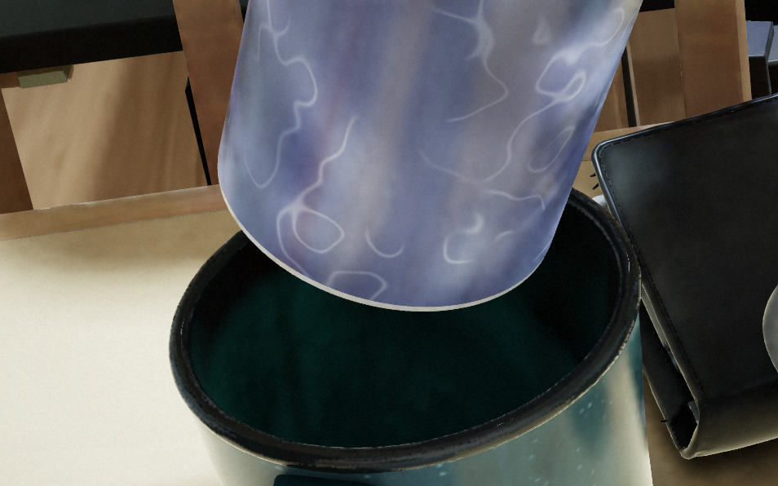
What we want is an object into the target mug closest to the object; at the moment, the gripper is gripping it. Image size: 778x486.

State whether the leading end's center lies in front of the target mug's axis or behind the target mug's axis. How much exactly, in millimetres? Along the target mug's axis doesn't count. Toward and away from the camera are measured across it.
16.3 mm behind

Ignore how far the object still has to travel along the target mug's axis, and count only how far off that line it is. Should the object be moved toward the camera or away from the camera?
toward the camera

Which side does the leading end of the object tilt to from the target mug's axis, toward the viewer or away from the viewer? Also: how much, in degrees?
10 degrees away

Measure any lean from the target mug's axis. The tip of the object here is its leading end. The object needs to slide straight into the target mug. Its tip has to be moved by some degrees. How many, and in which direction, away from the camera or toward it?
10 degrees, toward the camera.
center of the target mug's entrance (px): [399, 298]
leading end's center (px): [387, 190]
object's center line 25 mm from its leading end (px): [411, 103]
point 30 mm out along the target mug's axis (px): [374, 186]
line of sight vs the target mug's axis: 53 degrees
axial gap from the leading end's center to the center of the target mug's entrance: 17.3 mm
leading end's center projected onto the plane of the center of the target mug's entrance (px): [401, 252]
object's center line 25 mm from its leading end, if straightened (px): [365, 94]
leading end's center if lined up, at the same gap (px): [385, 234]
